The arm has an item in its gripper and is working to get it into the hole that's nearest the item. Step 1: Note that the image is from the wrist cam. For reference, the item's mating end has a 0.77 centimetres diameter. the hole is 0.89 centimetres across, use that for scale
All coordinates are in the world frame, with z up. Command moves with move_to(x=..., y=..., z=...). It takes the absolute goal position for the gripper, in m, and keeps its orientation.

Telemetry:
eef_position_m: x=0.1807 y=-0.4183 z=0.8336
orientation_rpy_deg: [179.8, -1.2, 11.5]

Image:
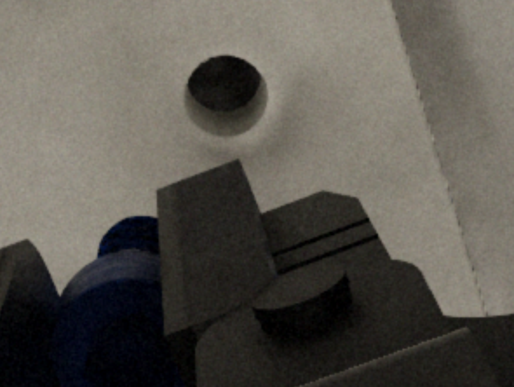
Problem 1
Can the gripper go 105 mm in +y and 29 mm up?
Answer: move_to(x=0.1807, y=-0.3133, z=0.8626)
